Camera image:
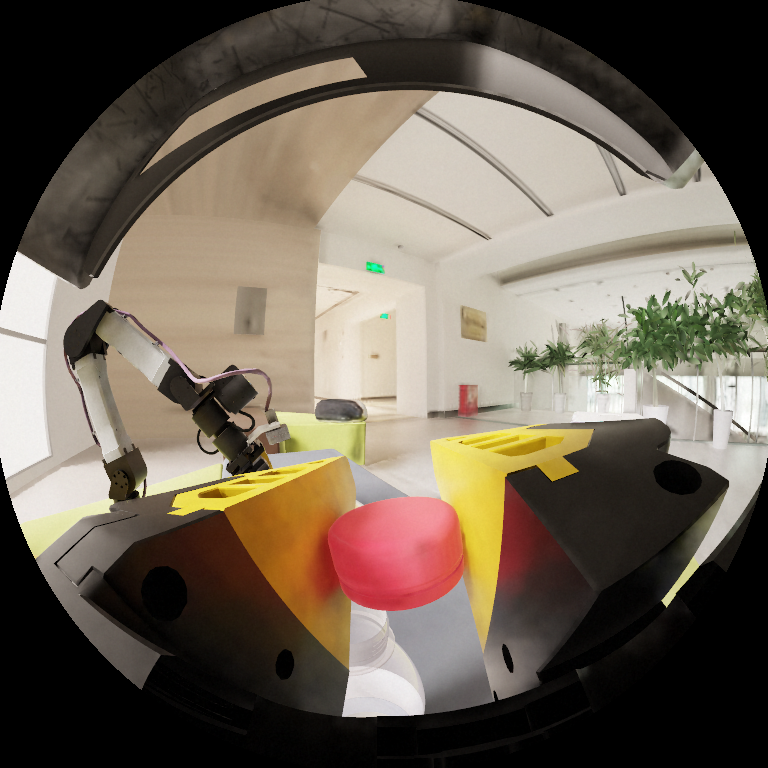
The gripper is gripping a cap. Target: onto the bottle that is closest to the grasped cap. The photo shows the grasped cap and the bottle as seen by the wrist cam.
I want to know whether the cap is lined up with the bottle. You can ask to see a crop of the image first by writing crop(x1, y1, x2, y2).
crop(230, 438, 560, 768)
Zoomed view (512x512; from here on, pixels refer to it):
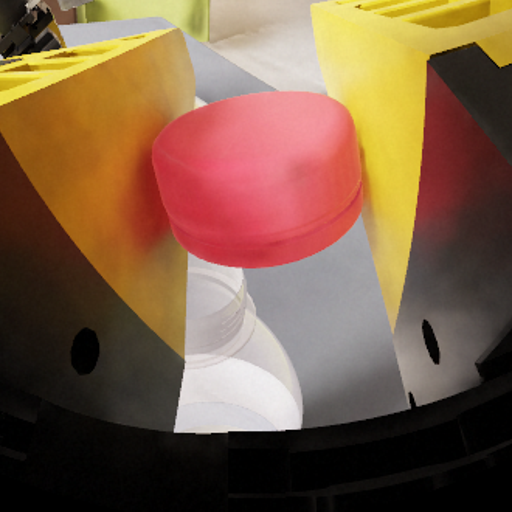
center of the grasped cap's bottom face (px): (266, 208)
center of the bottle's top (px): (180, 281)
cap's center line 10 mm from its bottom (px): (257, 158)
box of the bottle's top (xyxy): [115, 241, 246, 330]
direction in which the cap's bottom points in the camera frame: [0.17, 0.98, -0.10]
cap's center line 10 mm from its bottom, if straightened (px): (268, 161)
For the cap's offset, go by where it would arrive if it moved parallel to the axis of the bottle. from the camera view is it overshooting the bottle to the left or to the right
to the right
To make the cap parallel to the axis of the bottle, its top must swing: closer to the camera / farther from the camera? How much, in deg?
8° closer
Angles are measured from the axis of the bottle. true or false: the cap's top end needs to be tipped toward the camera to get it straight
true
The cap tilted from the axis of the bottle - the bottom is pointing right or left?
right
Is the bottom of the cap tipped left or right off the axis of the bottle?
right
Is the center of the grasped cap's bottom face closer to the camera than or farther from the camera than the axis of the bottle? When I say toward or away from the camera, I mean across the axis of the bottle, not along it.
closer
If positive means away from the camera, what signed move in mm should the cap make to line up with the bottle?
+9.3 mm
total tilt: 12°
